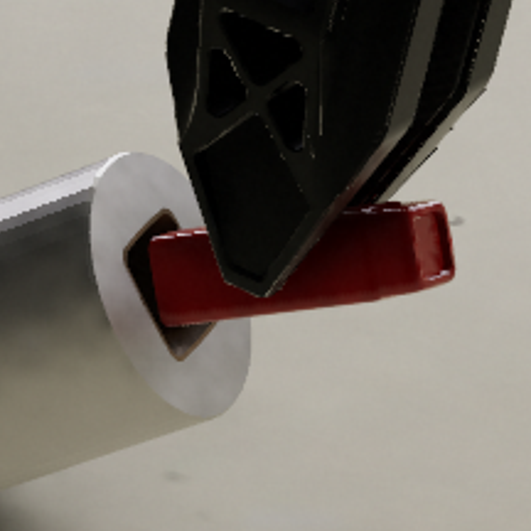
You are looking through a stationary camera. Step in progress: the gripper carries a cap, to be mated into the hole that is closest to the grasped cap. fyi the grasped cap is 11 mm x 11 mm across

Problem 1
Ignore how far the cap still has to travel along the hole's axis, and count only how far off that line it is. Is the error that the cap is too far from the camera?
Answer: No
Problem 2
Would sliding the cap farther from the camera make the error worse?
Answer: No
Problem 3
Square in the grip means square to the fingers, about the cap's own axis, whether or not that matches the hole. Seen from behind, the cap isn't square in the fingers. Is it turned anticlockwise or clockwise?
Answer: clockwise
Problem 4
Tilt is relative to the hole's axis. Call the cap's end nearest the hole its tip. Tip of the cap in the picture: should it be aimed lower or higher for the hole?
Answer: lower
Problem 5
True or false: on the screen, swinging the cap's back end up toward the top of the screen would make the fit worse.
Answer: False
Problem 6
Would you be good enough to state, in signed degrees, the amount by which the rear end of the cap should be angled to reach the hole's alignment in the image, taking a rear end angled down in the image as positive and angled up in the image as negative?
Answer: -10°
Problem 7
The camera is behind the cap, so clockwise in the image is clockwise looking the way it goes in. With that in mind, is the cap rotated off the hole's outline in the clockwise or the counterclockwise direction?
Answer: It's rotated off in the clockwise direction.
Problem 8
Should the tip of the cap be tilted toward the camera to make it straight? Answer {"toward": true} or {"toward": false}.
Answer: {"toward": true}
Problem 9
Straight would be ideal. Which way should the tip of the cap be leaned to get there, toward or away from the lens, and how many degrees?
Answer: Toward the lens, 3°
